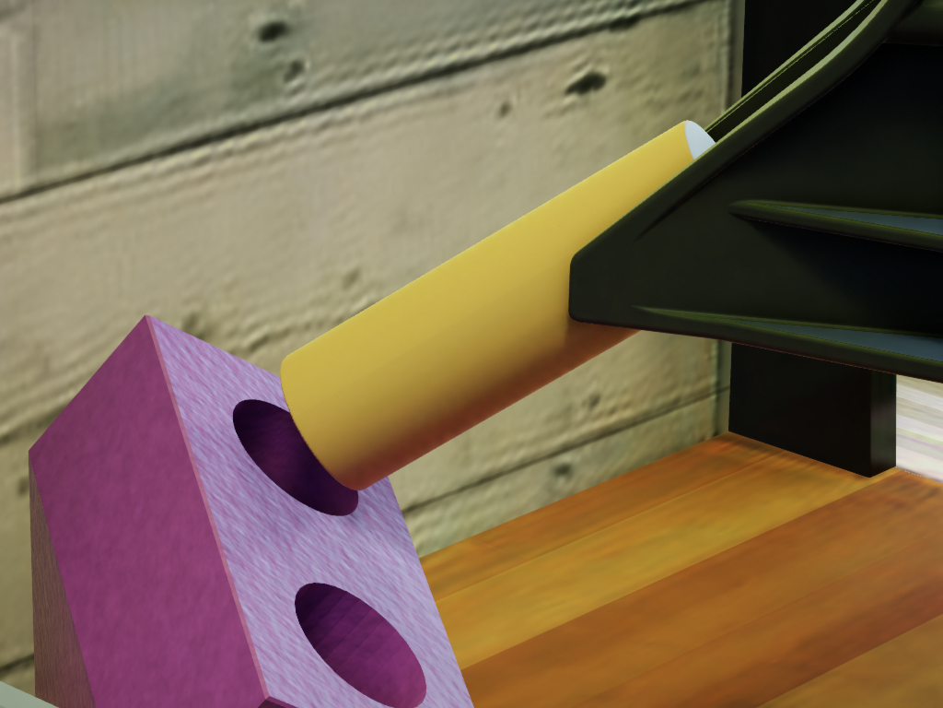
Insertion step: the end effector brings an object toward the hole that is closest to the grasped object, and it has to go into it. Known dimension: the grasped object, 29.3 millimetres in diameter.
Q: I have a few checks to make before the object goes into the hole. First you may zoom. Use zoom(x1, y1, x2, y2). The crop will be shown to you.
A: zoom(160, 80, 720, 640)
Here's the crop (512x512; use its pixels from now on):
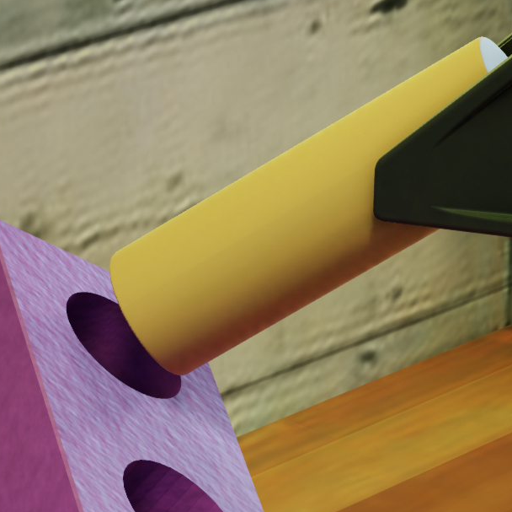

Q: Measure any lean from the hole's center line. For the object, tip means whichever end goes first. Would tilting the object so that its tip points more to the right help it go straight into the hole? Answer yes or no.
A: yes

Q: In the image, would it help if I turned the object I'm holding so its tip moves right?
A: Yes

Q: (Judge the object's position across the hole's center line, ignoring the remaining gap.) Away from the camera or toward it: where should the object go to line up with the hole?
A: Away from it

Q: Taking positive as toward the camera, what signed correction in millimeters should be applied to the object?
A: -1.5 mm

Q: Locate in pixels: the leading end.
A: (149, 314)

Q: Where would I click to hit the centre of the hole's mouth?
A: (124, 344)

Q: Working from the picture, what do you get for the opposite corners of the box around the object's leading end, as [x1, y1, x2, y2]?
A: [107, 252, 189, 376]

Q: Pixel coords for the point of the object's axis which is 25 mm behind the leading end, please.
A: (248, 256)

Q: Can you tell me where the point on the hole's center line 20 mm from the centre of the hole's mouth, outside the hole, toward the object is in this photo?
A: (183, 279)

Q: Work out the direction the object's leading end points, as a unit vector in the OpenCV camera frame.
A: [-0.83, 0.48, 0.29]

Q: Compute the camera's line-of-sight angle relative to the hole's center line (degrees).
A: 65

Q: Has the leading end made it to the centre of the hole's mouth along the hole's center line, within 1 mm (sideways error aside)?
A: no

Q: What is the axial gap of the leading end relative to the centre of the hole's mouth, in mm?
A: 9.7

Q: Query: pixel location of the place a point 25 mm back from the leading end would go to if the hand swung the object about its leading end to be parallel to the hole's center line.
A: (223, 231)
